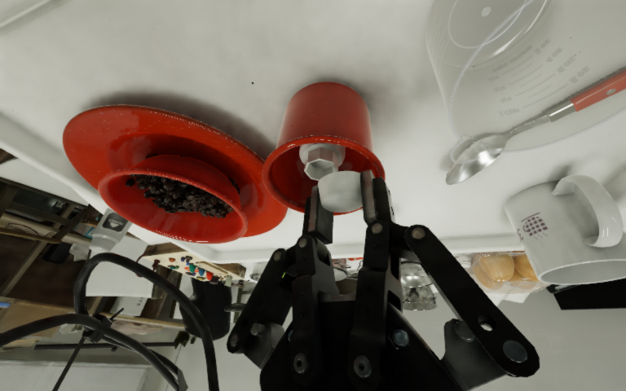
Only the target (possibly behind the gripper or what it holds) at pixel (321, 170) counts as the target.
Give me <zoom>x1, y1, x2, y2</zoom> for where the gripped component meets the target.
<zoom>280, 90, 400, 210</zoom>
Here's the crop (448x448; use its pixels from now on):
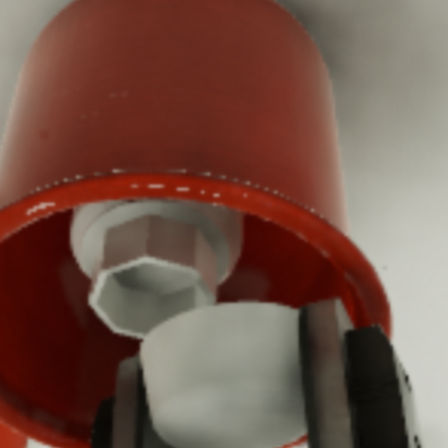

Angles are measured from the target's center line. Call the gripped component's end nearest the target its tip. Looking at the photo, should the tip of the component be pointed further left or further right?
It should be pointed further right.

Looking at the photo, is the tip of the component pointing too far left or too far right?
It's pointing too far left.

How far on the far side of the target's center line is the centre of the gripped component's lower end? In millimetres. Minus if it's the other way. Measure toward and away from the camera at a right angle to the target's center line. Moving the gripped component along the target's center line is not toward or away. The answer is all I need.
-12

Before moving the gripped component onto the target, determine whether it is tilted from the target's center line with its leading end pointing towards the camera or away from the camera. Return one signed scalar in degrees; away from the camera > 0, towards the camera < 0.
-12
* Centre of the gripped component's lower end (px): (228, 346)
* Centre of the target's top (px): (153, 301)
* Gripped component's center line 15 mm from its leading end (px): (237, 423)
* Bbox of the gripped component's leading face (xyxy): [139, 302, 318, 383]
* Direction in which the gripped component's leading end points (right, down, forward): [-0.06, -0.91, 0.40]
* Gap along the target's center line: 21 mm
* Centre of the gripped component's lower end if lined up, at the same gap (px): (147, 382)
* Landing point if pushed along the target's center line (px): (228, 263)
